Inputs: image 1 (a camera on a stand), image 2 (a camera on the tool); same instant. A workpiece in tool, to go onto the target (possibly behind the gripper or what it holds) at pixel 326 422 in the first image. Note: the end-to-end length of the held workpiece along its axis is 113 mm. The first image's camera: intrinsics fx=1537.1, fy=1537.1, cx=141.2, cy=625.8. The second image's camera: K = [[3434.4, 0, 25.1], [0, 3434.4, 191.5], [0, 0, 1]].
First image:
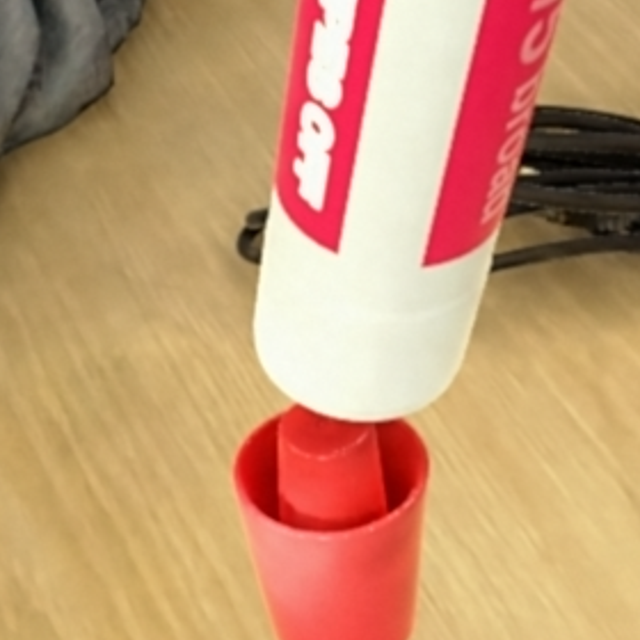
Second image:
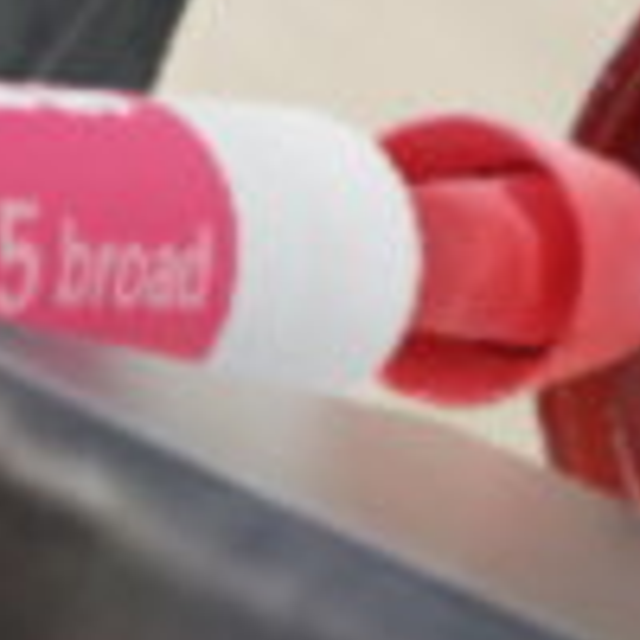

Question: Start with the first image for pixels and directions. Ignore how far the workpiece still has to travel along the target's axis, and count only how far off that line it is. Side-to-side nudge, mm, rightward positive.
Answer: -3.1 mm
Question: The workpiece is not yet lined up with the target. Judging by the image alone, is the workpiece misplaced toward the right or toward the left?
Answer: Toward the right
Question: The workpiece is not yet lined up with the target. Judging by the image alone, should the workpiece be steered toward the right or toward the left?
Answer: Toward the left
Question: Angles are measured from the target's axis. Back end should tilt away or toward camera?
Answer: away
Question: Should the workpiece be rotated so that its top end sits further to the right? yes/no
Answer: no
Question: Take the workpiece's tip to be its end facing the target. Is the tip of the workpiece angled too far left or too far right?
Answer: Too far left
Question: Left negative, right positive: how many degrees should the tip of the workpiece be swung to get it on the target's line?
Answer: 10.3°
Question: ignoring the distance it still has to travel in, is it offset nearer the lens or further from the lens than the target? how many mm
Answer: nearer the lens, 1.4 mm
